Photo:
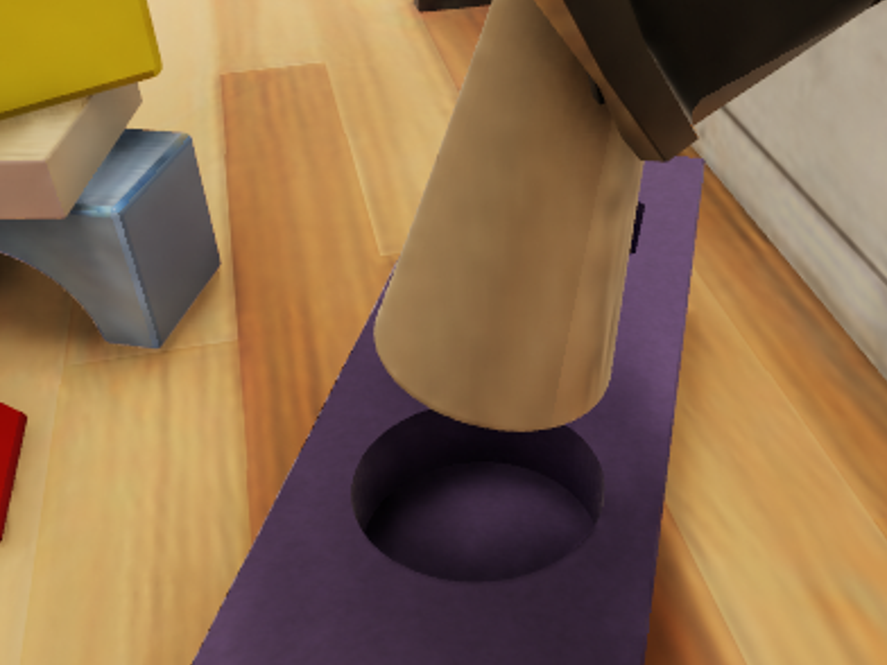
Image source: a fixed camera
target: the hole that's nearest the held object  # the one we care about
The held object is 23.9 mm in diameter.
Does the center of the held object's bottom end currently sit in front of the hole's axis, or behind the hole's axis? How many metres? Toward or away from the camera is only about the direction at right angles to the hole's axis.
0.0004 m behind
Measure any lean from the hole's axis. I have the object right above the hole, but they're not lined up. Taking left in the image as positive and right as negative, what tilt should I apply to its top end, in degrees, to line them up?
12°
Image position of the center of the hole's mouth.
(477, 483)
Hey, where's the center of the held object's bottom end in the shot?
(492, 352)
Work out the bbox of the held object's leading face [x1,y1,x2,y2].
[373, 281, 607, 434]
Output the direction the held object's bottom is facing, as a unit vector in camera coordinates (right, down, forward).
[-0.18, 0.70, 0.70]
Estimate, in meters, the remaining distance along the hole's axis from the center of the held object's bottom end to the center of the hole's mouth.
0.0181 m
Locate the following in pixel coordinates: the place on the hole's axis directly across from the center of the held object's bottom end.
(473, 355)
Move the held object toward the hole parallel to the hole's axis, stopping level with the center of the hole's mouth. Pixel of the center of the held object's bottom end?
(494, 480)
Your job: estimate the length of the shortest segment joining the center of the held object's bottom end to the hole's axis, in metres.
0.0019
